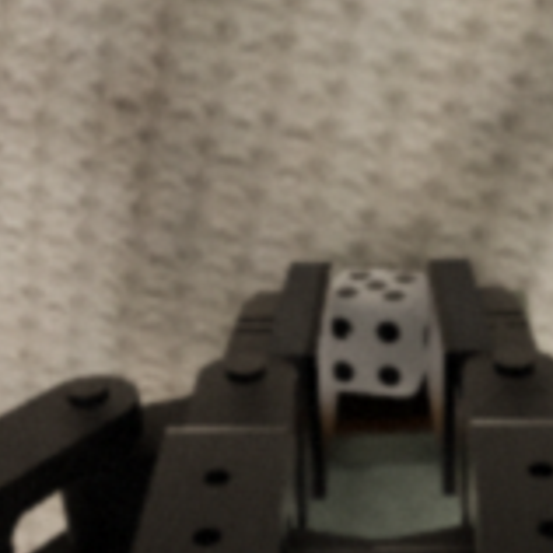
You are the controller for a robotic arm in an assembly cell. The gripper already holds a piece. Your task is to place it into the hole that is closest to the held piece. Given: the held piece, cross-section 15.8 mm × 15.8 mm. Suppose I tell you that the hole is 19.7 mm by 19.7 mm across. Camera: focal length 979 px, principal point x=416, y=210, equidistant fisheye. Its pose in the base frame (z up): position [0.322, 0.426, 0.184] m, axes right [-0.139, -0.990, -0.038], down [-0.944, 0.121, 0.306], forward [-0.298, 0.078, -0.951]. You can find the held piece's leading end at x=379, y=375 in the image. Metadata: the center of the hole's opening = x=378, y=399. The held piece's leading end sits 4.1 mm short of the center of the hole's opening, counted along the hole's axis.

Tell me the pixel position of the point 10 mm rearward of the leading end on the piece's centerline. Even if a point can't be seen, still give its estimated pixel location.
x=377, y=319
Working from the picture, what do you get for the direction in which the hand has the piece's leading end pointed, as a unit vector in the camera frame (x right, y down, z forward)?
[0.01, 0.95, 0.30]
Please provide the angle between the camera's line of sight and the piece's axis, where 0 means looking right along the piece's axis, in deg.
63.1
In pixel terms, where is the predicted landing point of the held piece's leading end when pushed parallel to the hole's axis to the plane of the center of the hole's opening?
x=381, y=397
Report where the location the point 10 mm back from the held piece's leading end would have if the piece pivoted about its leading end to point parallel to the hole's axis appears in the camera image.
x=373, y=319
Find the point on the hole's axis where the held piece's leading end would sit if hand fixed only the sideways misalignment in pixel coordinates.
x=376, y=376
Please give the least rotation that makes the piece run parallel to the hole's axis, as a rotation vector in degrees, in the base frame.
[0, -1, 4]
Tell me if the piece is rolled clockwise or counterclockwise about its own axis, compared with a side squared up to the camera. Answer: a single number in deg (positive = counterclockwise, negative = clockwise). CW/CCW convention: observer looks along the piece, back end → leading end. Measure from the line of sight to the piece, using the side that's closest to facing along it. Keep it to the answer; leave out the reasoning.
-14.8
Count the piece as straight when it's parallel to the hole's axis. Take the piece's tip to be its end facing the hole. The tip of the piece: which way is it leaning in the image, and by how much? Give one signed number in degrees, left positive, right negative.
3.9°
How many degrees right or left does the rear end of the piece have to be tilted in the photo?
3.9° left.
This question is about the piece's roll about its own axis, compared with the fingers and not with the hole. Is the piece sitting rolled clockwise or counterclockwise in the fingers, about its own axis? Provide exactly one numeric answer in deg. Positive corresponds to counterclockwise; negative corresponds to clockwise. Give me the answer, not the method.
-14.1
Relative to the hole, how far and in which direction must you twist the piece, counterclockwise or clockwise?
Twist it 9.7° counterclockwise.
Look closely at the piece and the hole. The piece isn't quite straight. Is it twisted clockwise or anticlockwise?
clockwise
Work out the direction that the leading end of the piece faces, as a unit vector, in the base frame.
[-0.99, 0.13, 0.01]
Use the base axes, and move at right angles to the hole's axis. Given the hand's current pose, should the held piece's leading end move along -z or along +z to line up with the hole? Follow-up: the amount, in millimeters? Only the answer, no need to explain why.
0.5 mm +z
